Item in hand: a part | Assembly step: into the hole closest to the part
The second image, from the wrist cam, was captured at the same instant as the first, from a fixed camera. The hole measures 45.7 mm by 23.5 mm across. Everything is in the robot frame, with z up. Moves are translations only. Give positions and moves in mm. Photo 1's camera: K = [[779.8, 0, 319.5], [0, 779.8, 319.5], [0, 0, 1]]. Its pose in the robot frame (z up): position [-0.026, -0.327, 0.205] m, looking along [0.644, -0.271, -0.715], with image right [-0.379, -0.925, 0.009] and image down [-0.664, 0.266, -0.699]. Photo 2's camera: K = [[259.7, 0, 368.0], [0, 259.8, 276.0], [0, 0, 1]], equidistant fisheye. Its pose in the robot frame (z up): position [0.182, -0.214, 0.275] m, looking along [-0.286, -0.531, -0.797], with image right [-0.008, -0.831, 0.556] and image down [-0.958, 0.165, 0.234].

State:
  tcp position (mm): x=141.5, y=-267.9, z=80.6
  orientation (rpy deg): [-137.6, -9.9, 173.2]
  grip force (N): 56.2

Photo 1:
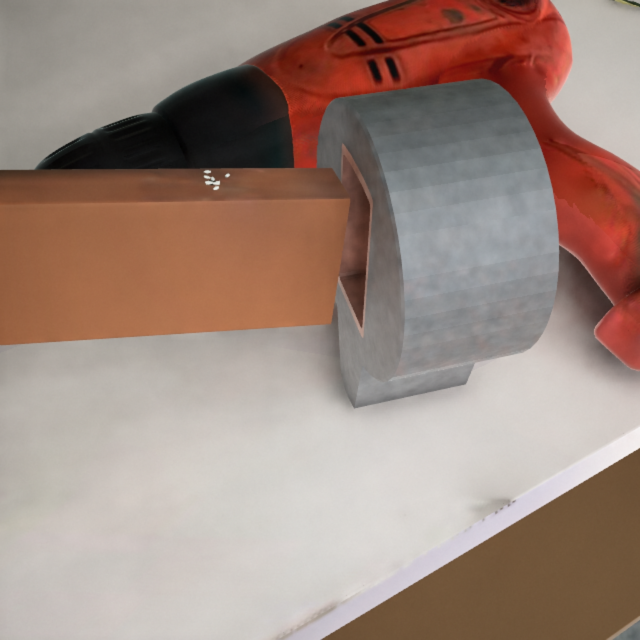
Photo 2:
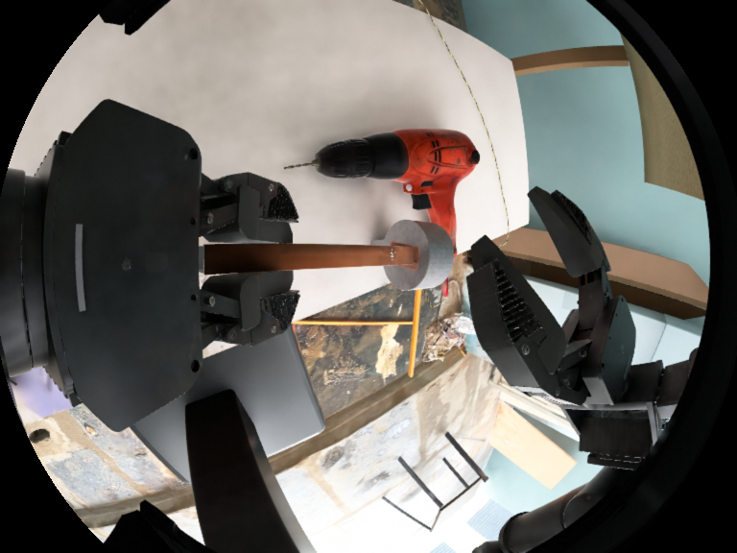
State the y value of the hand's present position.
-267.9
